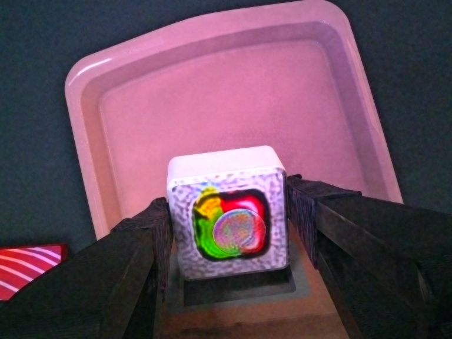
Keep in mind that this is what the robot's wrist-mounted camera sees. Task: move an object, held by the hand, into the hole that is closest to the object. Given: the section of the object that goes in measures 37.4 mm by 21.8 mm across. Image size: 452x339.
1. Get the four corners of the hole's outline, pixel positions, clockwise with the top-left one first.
[179, 258], [284, 245], [297, 292], [179, 307]

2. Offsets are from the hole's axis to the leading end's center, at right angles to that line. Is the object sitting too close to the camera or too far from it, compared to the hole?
Too far

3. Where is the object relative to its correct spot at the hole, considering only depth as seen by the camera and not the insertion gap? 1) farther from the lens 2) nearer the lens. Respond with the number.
1

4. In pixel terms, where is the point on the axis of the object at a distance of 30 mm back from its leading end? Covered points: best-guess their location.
[226, 183]

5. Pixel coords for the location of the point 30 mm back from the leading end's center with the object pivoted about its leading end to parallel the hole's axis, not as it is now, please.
[225, 190]

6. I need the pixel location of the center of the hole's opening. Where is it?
[235, 274]

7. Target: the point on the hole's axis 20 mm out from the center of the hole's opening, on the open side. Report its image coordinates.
[230, 230]

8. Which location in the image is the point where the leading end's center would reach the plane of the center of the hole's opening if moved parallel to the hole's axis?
[234, 267]

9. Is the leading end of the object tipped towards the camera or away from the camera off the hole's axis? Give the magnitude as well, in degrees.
towards, 10°

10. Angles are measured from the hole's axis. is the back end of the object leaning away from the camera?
yes

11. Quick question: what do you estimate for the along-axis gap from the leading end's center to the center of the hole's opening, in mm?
3 mm

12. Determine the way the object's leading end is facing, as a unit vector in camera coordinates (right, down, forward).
[0.09, 0.93, 0.36]

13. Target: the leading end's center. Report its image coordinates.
[233, 260]
